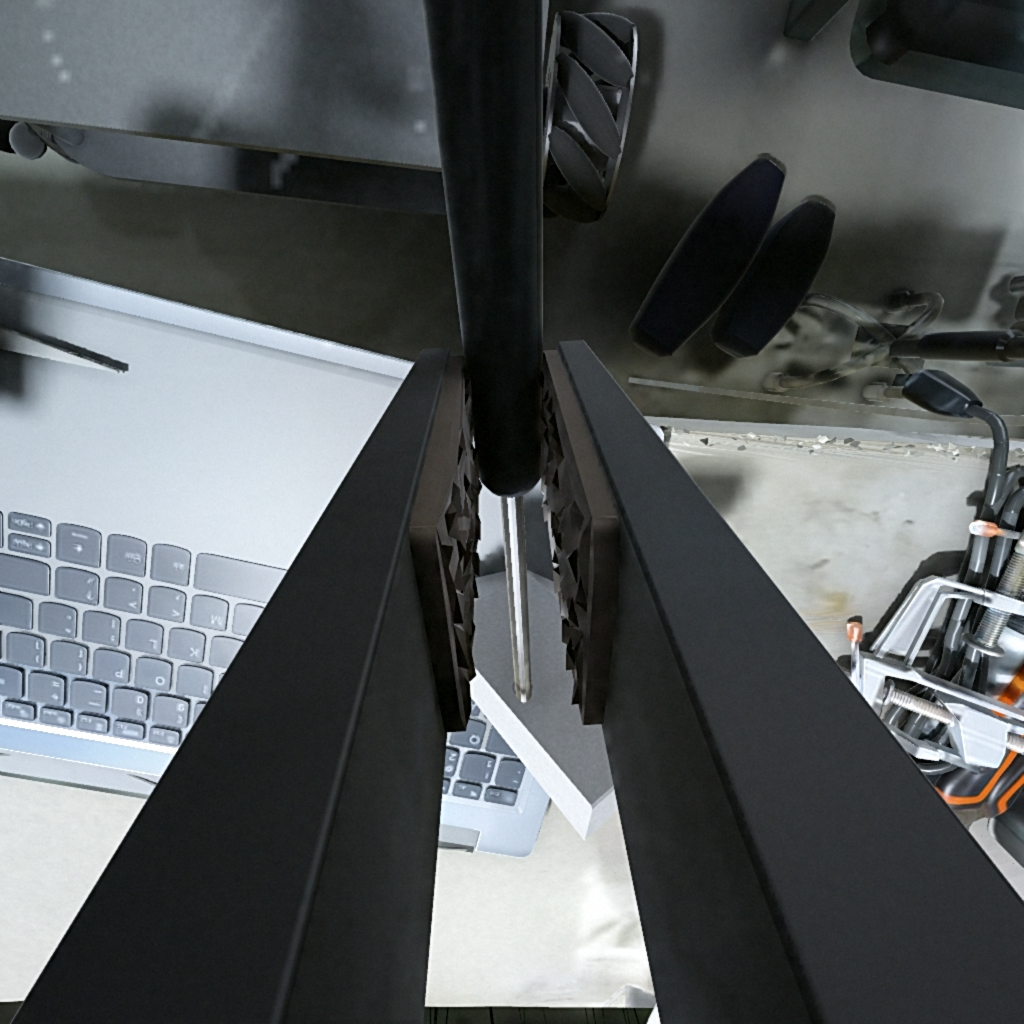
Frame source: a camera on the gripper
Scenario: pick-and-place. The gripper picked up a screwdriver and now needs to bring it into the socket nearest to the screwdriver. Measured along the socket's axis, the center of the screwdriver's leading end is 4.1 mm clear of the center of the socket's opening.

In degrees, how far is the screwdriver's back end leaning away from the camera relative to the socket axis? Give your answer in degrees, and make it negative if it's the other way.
-4.9
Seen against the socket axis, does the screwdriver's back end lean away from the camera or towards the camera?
towards
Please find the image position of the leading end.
[524, 703]
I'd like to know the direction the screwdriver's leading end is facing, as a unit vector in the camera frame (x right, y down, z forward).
[0.05, 0.76, 0.64]
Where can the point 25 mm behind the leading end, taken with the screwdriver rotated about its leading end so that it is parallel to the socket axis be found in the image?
[528, 640]
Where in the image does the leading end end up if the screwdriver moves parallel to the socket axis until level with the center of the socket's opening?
[523, 713]
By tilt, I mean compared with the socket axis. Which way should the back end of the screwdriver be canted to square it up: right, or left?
It should be canted right.
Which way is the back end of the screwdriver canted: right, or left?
It's canted left.
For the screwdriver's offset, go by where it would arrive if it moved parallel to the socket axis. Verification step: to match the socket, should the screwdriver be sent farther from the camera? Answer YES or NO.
YES
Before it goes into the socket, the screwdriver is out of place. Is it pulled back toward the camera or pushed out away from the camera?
Pulled back
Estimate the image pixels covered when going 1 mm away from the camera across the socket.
3.0
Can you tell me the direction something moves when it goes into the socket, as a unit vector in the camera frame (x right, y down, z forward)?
[-0.03, 0.81, 0.58]
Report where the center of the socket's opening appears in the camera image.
[522, 688]
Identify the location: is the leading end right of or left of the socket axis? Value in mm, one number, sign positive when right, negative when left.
1
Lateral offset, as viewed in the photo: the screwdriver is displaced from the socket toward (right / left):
Right
